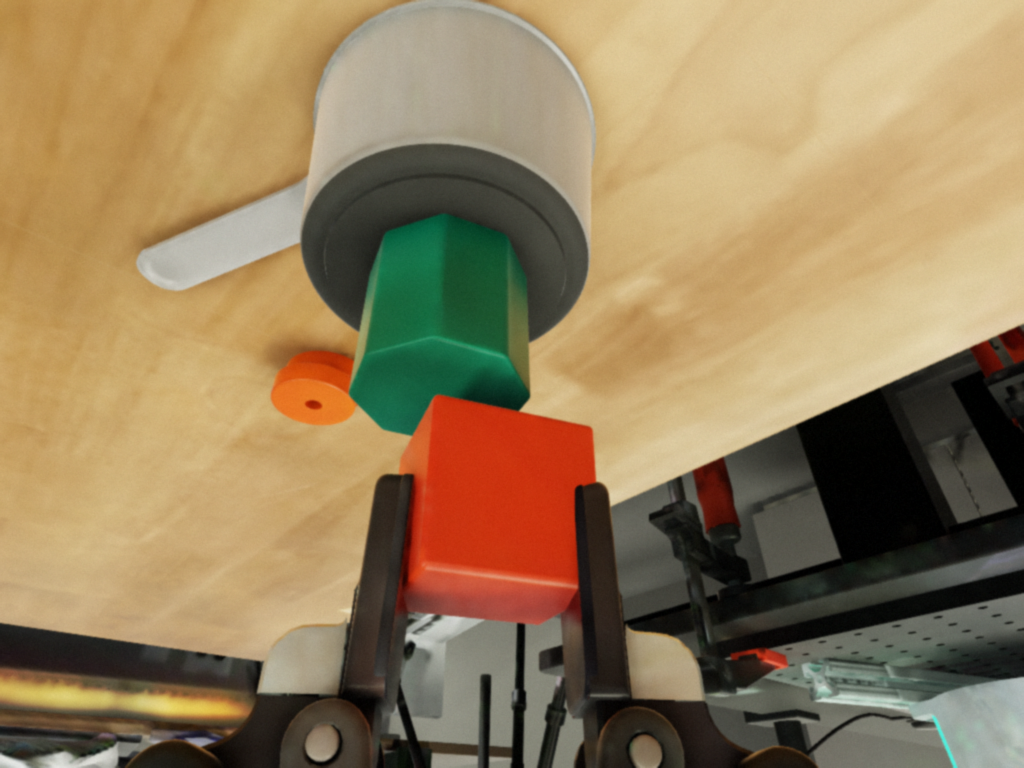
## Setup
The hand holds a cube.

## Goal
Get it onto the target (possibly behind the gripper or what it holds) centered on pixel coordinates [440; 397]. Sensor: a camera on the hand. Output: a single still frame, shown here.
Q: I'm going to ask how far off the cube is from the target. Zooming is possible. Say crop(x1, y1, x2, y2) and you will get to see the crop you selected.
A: crop(210, 228, 750, 768)
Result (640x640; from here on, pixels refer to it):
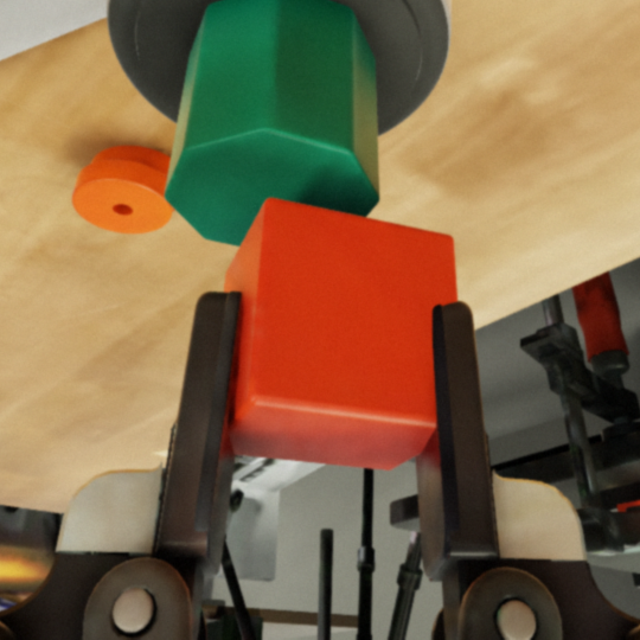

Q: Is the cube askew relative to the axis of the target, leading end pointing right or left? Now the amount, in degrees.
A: Right, 0.6°

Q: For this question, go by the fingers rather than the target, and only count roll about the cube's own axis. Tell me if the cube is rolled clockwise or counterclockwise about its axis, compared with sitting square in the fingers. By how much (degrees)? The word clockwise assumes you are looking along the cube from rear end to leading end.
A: Clockwise, 17.0°

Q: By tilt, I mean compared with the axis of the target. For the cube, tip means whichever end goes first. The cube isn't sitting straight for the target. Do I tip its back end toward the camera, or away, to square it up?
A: Toward

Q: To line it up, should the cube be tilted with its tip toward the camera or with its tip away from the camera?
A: Tilt it 2.4° with its tip away from the camera.

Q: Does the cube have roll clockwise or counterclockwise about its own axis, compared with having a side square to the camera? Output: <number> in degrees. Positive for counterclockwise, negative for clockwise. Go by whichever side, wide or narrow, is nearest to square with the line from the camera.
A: -19.4
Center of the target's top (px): (272, 200)
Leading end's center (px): (335, 252)
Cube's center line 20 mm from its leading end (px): (332, 361)
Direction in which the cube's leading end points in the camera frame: [0.01, -0.83, 0.56]
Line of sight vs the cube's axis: 61.4°
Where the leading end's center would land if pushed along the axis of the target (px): (336, 202)
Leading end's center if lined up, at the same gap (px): (269, 251)
